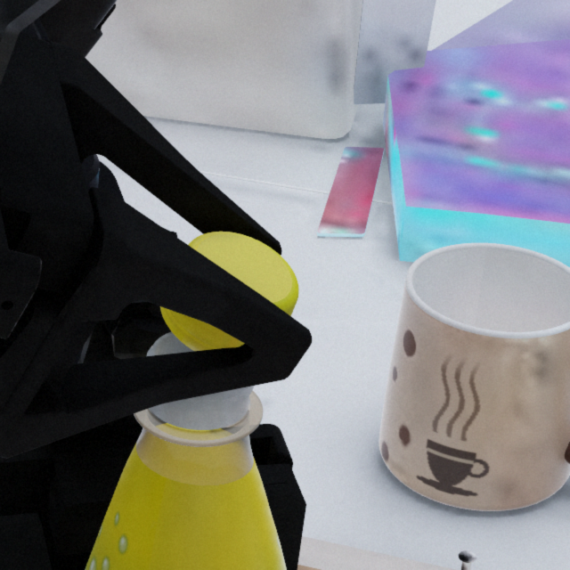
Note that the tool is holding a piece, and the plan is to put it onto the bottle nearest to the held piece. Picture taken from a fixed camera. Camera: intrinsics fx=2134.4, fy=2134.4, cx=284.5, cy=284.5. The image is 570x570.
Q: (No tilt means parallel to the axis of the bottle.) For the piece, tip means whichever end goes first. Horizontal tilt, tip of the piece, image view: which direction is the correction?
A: Right
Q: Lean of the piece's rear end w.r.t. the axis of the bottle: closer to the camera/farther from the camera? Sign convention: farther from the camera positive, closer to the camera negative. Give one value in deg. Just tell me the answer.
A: -9
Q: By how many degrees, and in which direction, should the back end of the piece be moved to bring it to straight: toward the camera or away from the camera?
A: 9°, away from the camera
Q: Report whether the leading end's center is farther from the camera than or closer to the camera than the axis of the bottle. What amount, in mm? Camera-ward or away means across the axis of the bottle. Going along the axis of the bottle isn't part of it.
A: Farther, 4.4 mm
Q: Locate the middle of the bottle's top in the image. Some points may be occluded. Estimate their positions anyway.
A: [201, 353]
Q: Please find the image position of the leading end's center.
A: [218, 322]
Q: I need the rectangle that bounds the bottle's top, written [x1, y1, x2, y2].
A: [150, 326, 253, 380]
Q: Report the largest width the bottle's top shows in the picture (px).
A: 104 px
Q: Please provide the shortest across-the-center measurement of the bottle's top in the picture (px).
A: 53 px
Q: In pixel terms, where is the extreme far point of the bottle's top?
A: [203, 326]
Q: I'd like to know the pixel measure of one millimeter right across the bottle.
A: 4.1
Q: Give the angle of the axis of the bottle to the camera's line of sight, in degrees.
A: 59°
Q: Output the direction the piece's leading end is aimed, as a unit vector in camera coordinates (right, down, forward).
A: [-0.36, 0.73, 0.58]
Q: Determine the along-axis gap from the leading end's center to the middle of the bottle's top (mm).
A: 6.5 mm
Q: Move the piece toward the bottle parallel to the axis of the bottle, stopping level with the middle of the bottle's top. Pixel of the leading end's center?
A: [217, 344]
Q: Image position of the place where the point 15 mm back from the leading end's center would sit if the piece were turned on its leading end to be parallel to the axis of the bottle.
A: [222, 268]
